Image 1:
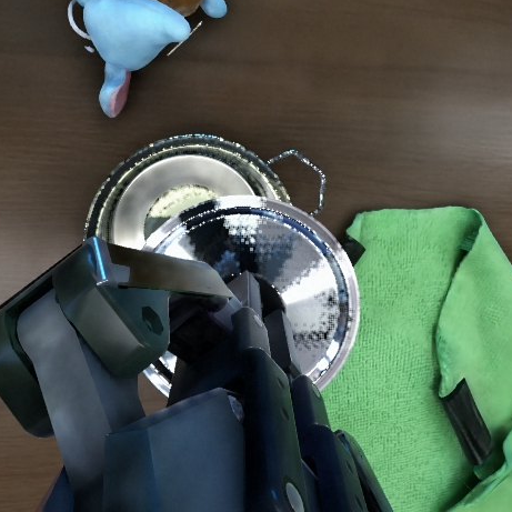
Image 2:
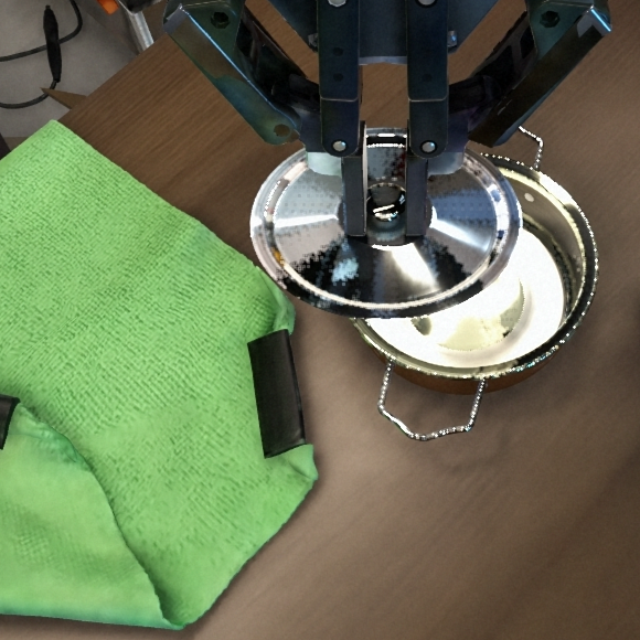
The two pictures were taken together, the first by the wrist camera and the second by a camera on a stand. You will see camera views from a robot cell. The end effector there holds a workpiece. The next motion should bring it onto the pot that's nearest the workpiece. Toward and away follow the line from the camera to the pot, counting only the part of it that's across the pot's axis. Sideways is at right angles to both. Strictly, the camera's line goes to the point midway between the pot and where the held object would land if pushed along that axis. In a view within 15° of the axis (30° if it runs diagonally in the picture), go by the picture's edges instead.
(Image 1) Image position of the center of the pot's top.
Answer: (196,241)
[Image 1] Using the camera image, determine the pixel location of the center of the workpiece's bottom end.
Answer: (242,309)
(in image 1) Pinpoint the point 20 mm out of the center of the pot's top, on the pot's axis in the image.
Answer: (201,251)
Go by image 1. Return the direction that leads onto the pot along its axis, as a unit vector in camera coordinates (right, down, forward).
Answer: [-0.22, -0.01, 0.98]
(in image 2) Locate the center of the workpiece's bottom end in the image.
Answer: (385,220)
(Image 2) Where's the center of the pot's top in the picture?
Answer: (465,259)
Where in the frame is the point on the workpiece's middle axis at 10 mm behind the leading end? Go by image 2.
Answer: (385,201)
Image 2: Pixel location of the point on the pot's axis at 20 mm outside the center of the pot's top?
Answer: (465,232)
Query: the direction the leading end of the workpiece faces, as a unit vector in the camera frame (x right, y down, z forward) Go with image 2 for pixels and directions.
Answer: [0.04, 0.62, 0.78]
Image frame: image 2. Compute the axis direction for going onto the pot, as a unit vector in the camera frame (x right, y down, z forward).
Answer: [0.10, 0.44, 0.89]
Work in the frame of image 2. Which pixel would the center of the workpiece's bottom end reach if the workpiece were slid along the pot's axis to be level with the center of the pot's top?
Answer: (388,255)
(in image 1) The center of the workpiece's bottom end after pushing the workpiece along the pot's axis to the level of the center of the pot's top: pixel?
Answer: (230,290)
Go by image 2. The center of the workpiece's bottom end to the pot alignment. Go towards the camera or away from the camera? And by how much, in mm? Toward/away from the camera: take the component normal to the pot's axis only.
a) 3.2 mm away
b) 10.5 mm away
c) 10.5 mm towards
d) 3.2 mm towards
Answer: d
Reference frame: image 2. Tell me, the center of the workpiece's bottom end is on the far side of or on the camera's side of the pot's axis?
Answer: Far side
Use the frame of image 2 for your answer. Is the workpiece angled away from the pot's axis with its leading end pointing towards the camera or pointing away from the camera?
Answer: Towards
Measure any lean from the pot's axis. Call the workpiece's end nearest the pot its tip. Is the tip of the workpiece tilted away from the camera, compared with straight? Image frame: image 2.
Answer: No
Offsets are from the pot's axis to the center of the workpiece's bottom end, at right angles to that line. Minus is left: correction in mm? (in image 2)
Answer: 29.1 mm
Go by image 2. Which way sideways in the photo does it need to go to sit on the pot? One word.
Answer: right
